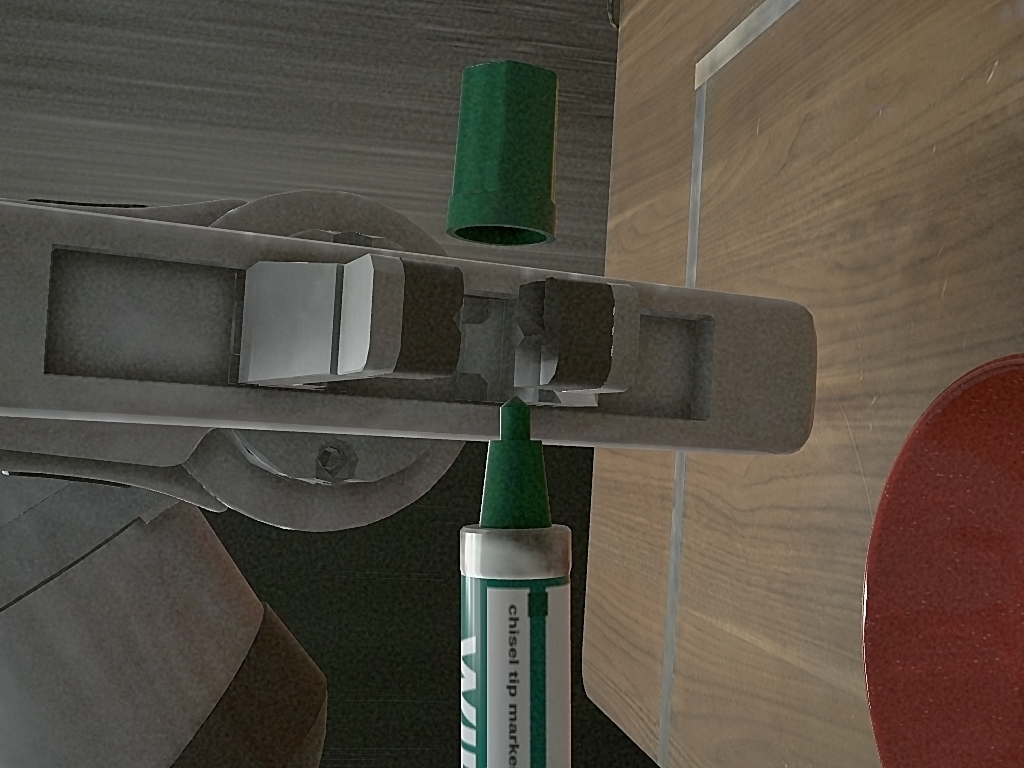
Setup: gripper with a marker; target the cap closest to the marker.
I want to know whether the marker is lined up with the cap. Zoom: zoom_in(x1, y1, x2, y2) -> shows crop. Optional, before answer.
zoom_in(260, 200, 740, 680)
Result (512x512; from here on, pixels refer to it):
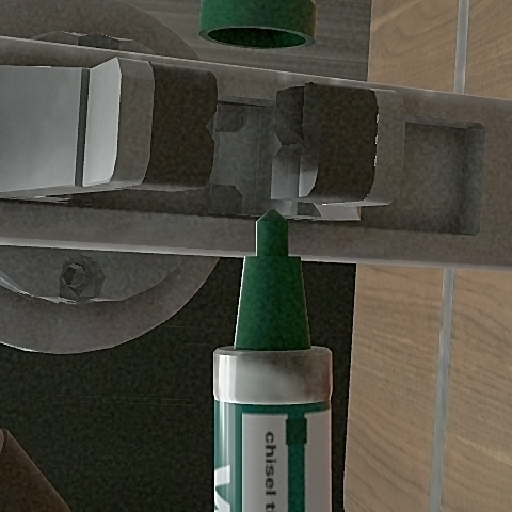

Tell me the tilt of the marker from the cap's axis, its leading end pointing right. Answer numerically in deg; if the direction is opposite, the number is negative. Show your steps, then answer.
Leading end at (272, 207)
30 mm back along its center line: (272, 419)
If it were straight, that would be at (259, 419)
The difference has a component of 13.4 px right
At about 7.08 px/mm, that's 13.4 / 7.08 = 1.9 mm
Its tail end leans asin(1.9 / 30) = 4° that way, so its leading end points left
Answer: -4

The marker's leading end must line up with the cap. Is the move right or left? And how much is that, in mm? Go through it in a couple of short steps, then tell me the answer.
Leading end at (272, 207), cap at (256, 38)
Gap along the axis ≈ 25.9 mm
Pushed straight in, it lands at (283, 28)
Its miss has a component of 25.9 px right
Scale that way ≈ 6.78 px/mm
Offset = 25.9 / 6.78 = 3.8 mm
Answer: Left, 3.8 mm

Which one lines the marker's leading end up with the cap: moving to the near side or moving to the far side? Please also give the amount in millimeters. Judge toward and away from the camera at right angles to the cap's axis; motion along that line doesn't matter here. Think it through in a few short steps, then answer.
Leading end at (272, 207), cap at (256, 38)
Gap along the axis ≈ 25.9 mm
Pushed straight in, it lands at (283, 28)
Its miss has a component of 11.2 px to the near side
Scale that way ≈ 1.36 px/mm
Offset = 11.2 / 1.36 = 8.2 mm
Answer: Far side, 8.2 mm

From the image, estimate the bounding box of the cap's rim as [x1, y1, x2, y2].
[207, 27, 306, 47]

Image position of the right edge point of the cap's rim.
(306, 41)

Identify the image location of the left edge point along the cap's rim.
(207, 34)

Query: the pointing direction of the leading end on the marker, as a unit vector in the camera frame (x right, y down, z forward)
[0.00, -1.00, 0.06]
